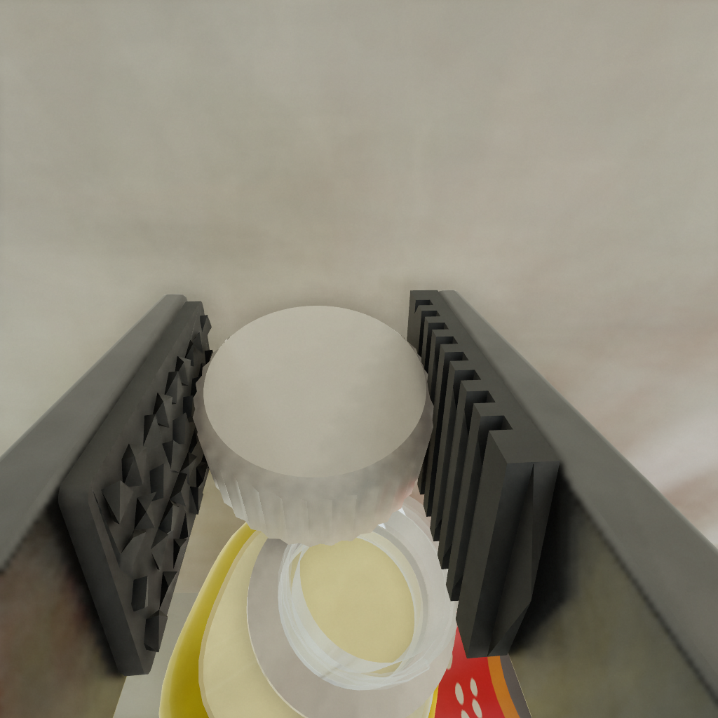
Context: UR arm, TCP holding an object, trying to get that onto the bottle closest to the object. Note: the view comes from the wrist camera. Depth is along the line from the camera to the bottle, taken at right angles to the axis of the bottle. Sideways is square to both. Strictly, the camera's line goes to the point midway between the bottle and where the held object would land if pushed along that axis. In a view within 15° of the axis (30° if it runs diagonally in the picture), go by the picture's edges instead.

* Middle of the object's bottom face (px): (318, 445)
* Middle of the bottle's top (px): (379, 568)
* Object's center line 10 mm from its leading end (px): (317, 403)
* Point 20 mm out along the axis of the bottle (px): (429, 509)
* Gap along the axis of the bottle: 5.9 mm
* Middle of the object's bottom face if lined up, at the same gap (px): (391, 554)
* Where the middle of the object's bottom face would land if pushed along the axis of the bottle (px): (311, 464)

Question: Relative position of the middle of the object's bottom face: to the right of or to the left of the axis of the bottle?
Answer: Left

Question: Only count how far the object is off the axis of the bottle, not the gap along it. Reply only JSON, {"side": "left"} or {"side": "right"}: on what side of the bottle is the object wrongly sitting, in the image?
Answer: {"side": "left"}

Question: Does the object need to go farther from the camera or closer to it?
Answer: Closer to the camera, by 8.7 mm.
